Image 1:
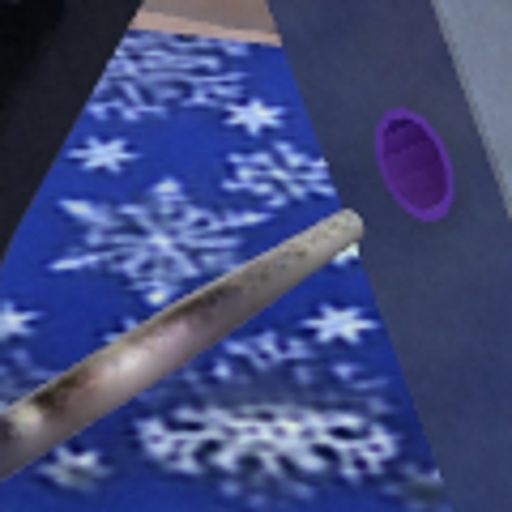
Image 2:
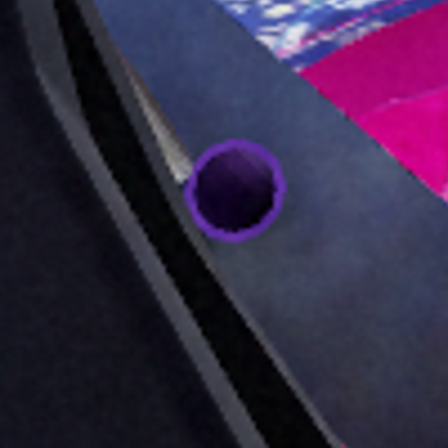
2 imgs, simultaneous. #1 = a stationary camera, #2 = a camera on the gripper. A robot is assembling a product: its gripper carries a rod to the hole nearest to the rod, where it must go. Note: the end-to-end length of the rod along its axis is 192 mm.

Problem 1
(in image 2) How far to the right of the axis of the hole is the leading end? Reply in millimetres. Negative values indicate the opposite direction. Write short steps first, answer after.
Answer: Leading end at (183, 170), hole at (234, 190)
Gap along the axis ≈ 8.3 mm
Pushed straight in, it lands at (206, 190)
Its miss has a component of 28.7 px to the left
Scale that way ≈ 10.18 px/mm
Offset = 28.7 / 10.18 = 2.8 mm
So: -2.8
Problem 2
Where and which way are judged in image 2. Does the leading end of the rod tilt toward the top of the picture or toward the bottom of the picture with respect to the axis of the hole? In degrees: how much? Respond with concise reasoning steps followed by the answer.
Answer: Leading end at (183, 170)
10 mm back along its center line: (148, 127)
If it were straight, that would be at (153, 144)
The difference has a component of 17.2 px toward the top of the picture
At about 11.09 px/mm, that's 17.2 / 11.09 = 1.6 mm
Its rear end leans asin(1.6 / 10) = 9° that way, so its leading end points toward the bottom of the picture
So: 9 degrees down
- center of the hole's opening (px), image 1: (414, 164)
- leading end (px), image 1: (358, 219)
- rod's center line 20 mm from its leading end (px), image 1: (171, 339)
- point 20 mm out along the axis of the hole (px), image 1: (226, 246)
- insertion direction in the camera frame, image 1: [0.76, -0.32, 0.57]
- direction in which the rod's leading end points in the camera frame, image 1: [0.74, -0.46, 0.49]
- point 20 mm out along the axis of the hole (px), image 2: (179, 139)
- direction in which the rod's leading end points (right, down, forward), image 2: [0.31, 0.49, 0.81]
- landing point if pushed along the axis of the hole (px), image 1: (436, 185)
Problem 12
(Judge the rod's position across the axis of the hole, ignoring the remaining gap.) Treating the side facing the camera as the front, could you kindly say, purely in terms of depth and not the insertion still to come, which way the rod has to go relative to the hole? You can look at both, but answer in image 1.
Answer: Toward the back
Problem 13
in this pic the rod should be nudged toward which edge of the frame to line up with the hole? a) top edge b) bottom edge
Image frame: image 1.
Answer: a
